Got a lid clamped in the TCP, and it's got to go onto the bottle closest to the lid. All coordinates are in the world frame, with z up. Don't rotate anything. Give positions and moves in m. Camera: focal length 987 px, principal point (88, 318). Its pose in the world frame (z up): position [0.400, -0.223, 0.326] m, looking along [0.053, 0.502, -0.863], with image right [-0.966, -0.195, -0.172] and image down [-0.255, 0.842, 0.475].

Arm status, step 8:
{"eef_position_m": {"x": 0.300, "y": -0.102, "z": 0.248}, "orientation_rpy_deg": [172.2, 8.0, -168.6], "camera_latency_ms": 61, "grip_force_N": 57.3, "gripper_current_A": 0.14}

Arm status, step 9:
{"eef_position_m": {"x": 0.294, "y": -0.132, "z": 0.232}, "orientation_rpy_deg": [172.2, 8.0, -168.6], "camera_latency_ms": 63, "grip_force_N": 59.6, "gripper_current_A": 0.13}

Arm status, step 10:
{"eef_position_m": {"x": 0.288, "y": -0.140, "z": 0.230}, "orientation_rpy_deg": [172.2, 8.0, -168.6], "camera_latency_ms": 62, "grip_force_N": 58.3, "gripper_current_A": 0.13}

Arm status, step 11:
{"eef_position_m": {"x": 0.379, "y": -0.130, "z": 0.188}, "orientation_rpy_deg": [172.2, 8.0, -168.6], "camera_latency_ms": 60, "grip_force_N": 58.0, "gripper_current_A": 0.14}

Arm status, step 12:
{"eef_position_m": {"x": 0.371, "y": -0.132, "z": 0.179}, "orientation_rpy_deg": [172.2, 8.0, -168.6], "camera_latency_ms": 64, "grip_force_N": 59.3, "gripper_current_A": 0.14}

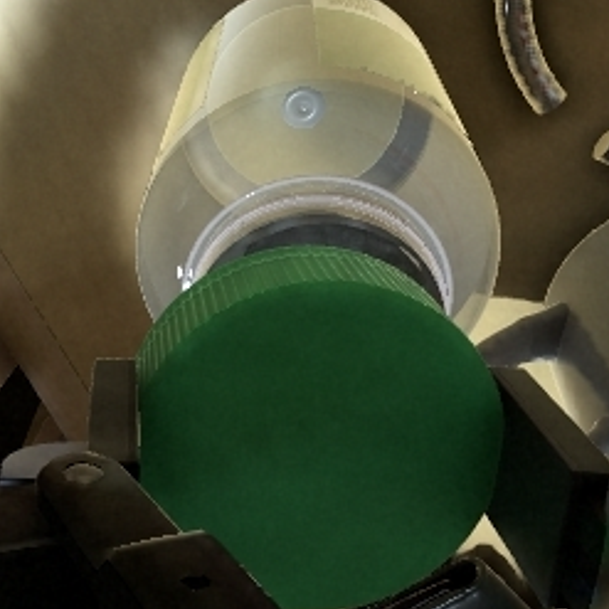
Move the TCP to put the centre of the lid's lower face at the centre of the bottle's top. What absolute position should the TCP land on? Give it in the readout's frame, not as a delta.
{"x": 0.368, "y": -0.135, "z": 0.153}

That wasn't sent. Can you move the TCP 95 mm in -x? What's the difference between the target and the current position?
{"x": -0.095, "y": 0.000, "z": 0.000}
